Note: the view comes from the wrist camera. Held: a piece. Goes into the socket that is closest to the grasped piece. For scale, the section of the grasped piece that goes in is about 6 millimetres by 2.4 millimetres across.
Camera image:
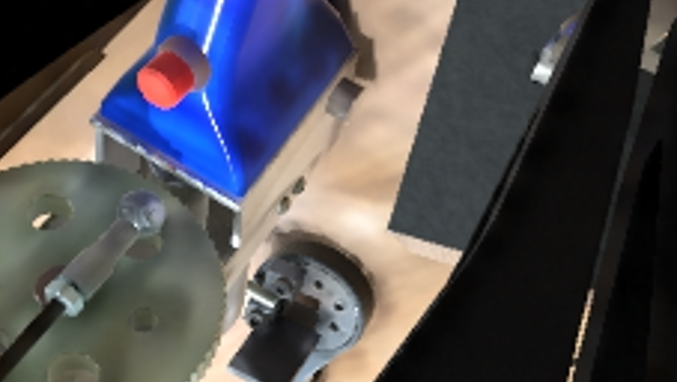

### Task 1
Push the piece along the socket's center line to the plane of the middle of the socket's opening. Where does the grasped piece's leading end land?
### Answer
[546, 92]
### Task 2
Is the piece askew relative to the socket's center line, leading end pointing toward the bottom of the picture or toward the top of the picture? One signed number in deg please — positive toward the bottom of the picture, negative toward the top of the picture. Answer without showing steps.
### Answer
-8
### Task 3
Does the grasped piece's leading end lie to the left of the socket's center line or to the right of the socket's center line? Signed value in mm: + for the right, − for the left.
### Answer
-2
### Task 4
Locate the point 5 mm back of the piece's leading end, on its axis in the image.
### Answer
[549, 75]
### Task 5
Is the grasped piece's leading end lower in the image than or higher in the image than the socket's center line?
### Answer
Lower
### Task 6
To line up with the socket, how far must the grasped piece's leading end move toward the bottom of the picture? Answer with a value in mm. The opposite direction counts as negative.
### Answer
-4
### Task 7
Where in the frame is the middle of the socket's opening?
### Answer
[555, 70]
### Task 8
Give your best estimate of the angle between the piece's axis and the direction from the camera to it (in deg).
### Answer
8°
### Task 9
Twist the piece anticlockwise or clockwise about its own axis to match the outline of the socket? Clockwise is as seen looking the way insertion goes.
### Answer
Anticlockwise
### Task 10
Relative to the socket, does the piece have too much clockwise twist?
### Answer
Yes.
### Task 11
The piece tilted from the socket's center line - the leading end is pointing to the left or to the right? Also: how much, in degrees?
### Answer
Left, 6°
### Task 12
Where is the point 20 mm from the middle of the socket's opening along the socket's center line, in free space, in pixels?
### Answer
[555, 42]
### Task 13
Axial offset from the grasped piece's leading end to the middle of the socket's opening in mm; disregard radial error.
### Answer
Can't tell exactly from nearly end-on: probably 0 to 18 mm. A look from the side would help.
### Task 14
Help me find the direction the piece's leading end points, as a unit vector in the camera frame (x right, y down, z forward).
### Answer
[-0.03, 0.11, 0.99]
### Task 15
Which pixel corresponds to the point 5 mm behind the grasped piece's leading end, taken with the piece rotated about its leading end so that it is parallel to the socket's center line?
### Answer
[546, 71]
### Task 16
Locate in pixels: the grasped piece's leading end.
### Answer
[546, 78]
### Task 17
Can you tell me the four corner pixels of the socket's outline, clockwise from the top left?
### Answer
[533, 46], [585, 60], [576, 93], [524, 79]
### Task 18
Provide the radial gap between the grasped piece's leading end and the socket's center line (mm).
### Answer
5 mm
